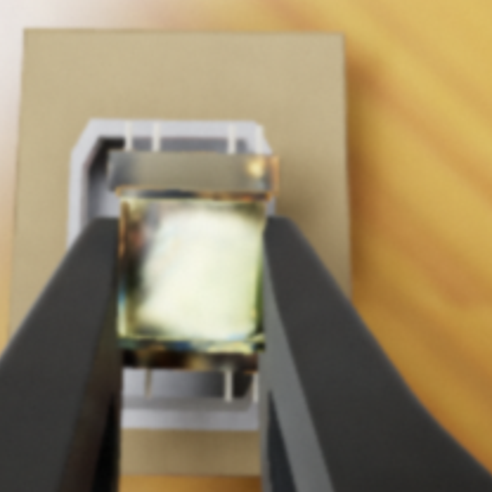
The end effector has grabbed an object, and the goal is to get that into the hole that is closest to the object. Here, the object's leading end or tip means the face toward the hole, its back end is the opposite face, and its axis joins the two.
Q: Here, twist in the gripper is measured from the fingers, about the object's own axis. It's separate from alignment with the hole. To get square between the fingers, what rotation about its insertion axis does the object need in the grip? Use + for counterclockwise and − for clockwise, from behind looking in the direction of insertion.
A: 2°

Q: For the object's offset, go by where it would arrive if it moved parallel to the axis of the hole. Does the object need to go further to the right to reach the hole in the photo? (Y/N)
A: N

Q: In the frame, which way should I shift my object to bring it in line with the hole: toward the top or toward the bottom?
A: bottom
